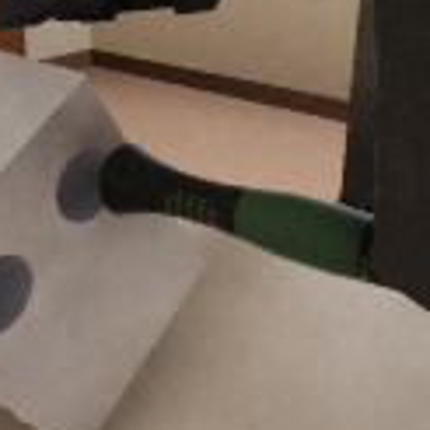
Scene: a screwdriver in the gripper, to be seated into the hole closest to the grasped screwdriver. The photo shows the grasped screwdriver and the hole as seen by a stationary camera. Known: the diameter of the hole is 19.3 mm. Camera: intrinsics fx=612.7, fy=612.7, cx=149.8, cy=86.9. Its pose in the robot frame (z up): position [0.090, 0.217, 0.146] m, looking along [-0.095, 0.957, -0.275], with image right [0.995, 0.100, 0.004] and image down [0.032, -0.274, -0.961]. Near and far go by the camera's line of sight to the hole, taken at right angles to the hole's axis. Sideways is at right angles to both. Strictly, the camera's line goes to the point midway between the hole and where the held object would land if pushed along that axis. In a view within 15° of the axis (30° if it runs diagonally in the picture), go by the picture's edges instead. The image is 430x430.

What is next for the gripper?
Tilt the screwdriver's rear end 5 degrees toward the bottom of the picture, pivoting on its leading end. Move the screwdriver 4.8 mm toward the bottom of the picture and 5.3 mm nearer to the camera. Then push it straight in.
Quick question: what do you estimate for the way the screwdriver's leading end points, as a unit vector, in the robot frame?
[-0.83, 0.55, -0.06]
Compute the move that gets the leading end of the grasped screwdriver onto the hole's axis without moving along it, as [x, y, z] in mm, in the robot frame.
[-4.3, -5.6, -0.9]
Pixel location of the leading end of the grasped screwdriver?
[118, 176]
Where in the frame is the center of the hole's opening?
[87, 184]
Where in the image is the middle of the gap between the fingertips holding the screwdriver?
[422, 276]
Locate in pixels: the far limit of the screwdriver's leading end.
[137, 185]
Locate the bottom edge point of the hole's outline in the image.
[71, 222]
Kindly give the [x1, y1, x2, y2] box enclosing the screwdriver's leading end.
[93, 142, 140, 210]
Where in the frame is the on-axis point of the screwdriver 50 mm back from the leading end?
[304, 230]
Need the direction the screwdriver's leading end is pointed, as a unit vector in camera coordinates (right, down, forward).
[-0.77, -0.12, 0.62]
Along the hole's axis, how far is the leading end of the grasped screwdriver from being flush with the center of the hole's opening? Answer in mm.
3.5 mm
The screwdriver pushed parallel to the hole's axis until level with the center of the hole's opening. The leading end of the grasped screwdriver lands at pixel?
[108, 172]
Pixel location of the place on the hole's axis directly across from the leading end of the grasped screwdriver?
[96, 189]
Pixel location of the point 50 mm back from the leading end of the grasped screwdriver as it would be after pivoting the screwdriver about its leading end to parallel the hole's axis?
[294, 250]
